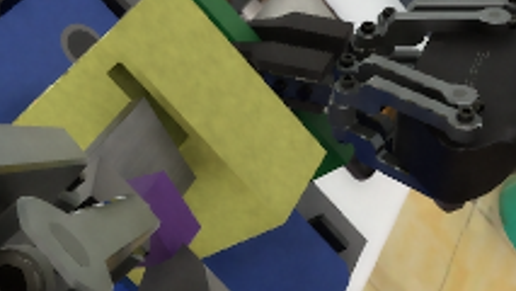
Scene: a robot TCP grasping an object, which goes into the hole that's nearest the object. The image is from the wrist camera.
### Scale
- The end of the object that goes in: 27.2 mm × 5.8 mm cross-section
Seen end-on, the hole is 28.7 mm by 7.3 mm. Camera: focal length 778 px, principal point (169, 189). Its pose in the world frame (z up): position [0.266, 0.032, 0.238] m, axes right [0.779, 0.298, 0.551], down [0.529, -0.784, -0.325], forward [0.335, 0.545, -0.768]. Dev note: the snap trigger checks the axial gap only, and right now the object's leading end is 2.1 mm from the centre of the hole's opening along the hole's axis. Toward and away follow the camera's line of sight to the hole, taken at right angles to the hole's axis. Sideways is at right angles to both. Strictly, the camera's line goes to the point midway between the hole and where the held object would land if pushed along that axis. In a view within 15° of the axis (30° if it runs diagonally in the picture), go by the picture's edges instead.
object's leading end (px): (164, 139)
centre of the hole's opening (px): (150, 107)
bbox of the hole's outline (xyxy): [105, 60, 195, 151]
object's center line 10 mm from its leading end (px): (146, 161)
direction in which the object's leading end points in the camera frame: [0.47, -0.61, 0.64]
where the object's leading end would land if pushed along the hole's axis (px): (168, 135)
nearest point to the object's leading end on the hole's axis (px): (146, 112)
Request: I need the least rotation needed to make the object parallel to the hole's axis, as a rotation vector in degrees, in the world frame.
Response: [2, 0, 1]
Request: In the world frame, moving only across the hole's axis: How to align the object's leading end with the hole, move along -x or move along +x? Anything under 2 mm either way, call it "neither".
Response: -x
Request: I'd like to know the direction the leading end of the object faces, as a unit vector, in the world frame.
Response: [0.25, 0.97, -0.04]
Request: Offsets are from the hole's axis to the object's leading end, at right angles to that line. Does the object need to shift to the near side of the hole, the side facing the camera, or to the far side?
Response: near
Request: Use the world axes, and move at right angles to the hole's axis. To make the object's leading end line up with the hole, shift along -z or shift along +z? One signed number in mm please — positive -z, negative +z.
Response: -2
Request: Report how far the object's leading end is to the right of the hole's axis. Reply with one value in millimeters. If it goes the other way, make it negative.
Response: 8
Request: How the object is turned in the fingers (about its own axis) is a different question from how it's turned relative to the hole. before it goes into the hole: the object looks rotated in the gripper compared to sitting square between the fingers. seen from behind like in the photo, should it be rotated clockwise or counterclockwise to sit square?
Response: counterclockwise
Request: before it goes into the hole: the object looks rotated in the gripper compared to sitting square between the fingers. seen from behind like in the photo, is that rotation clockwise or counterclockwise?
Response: clockwise
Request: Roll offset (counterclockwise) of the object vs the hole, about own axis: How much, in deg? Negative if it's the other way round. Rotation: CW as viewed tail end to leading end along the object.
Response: -13.7
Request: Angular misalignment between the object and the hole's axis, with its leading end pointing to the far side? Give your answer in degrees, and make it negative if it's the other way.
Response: 2.1
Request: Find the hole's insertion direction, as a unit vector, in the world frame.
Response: [0.25, 0.97, 0.00]
